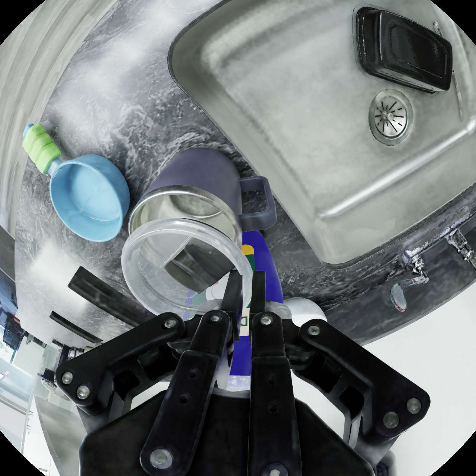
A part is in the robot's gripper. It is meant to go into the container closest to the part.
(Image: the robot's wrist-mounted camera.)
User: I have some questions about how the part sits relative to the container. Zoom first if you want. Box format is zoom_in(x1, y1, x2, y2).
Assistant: zoom_in(90, 150, 310, 370)
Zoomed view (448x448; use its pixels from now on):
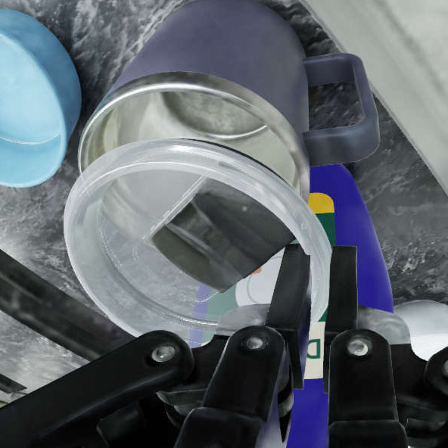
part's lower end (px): [201, 241]
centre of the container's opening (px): [188, 190]
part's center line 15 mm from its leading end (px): [189, 271]
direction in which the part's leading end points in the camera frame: [0.07, -0.51, 0.86]
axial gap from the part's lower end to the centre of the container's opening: 22.2 mm
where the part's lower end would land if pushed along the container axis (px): [212, 196]
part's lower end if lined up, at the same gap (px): [175, 235]
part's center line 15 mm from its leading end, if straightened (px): [194, 277]

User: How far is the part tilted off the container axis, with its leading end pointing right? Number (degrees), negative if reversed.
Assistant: +7

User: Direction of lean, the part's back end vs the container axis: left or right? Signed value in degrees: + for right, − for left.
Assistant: -7

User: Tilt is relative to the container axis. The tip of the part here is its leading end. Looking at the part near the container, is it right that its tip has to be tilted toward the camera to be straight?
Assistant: Yes

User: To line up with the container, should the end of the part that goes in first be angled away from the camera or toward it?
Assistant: toward

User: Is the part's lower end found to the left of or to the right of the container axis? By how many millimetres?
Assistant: right, 9.1 mm
